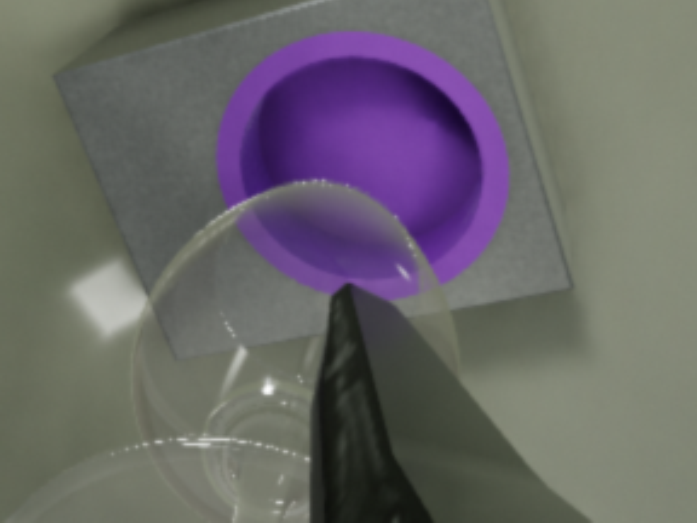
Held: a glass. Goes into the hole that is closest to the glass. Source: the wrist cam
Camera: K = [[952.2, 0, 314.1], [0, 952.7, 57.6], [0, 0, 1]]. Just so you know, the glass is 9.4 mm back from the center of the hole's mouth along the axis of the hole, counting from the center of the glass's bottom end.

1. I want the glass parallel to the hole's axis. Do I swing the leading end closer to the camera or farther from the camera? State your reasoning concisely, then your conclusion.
Leading end at (316, 281)
50 mm back along its center line: (293, 379)
If it were straight, that would be at (262, 434)
The difference has a component of 56.1 px closer to the camera
At about 4.57 px/mm, that's 56.1 / 4.57 = 12.3 mm
Its back end leans asin(12.3 / 50) = 14° that way, so its leading end points farther from the camera
So: Closer
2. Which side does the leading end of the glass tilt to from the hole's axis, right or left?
Left
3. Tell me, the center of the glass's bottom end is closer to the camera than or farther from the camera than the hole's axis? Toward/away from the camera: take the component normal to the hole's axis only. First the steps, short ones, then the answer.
Leading end at (316, 281), hole at (358, 172)
Gap along the axis ≈ 9.4 mm
Pushed straight in, it lands at (324, 259)
Its miss has a component of 93.4 px farther from the camera
Scale that way ≈ 3.81 px/mm
Offset = 93.4 / 3.81 = 24.5 mm
So: Farther
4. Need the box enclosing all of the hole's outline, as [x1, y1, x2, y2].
[240, 56, 482, 279]
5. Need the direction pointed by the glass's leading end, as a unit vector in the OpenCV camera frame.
[0.08, -0.11, 0.99]
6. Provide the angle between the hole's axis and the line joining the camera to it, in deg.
27
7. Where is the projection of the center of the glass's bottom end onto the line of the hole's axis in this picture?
(351, 191)
